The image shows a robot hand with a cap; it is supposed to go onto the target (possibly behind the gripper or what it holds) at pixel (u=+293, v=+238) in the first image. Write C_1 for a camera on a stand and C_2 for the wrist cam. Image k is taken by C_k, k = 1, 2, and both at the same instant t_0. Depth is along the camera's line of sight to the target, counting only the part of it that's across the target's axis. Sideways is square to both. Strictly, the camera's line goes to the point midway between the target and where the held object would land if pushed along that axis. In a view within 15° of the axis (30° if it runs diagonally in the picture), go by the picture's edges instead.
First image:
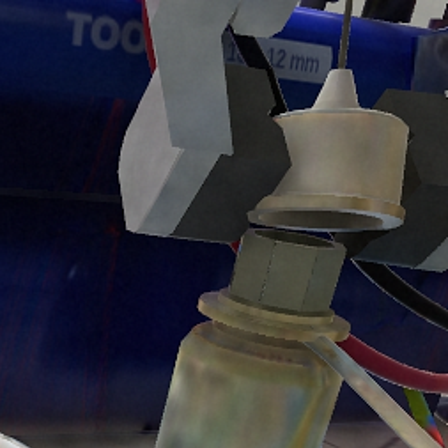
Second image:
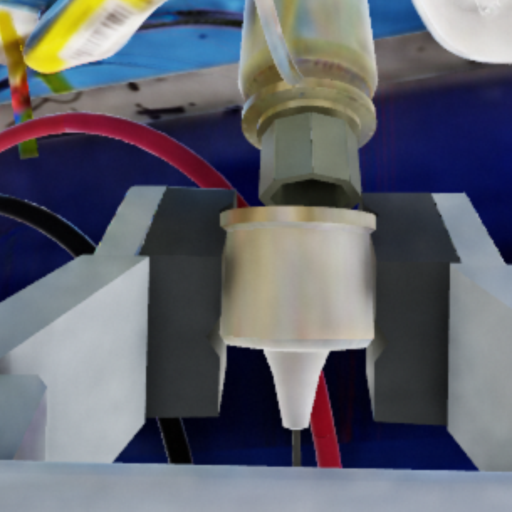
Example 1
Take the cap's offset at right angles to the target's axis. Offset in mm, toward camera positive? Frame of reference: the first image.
0.9 mm
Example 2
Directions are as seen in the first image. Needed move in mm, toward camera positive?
-0.9 mm
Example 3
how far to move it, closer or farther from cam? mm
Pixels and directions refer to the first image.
farther, 0.9 mm
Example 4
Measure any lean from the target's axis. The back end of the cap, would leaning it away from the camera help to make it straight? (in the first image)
No
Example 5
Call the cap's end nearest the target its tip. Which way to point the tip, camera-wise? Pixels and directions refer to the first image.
Away from the camera.
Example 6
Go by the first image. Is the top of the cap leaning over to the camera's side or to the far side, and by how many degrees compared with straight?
To the far side, 15 degrees.
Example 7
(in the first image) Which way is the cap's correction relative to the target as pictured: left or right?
Left
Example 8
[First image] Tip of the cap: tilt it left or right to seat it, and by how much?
Left by 7°
